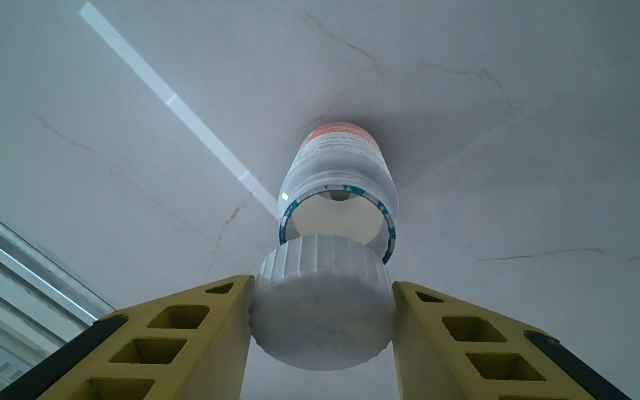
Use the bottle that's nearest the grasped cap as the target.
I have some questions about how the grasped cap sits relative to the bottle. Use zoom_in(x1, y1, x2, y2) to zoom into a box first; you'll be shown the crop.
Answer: zoom_in(160, 120, 440, 400)
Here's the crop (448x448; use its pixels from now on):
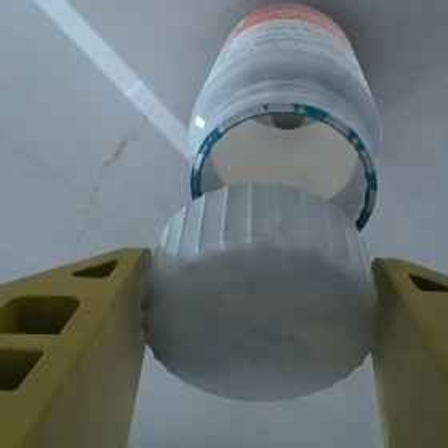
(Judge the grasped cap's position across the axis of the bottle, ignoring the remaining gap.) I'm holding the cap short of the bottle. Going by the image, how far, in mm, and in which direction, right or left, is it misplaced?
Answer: 3.3 mm, left
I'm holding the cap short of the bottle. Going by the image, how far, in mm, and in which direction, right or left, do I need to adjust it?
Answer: 3.3 mm, right
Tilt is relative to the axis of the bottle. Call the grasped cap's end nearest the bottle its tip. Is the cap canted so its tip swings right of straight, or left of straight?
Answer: Left
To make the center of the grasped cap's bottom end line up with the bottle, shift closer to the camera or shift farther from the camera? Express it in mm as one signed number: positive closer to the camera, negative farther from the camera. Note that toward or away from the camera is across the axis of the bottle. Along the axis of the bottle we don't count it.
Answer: 16.4
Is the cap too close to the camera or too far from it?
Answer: Too far
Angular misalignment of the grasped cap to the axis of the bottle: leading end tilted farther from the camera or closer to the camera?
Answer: Closer
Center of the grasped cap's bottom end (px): [260, 267]
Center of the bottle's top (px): [282, 191]
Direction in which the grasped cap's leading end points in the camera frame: [0.01, -0.49, 0.87]
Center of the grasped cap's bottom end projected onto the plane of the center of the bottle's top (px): [261, 259]
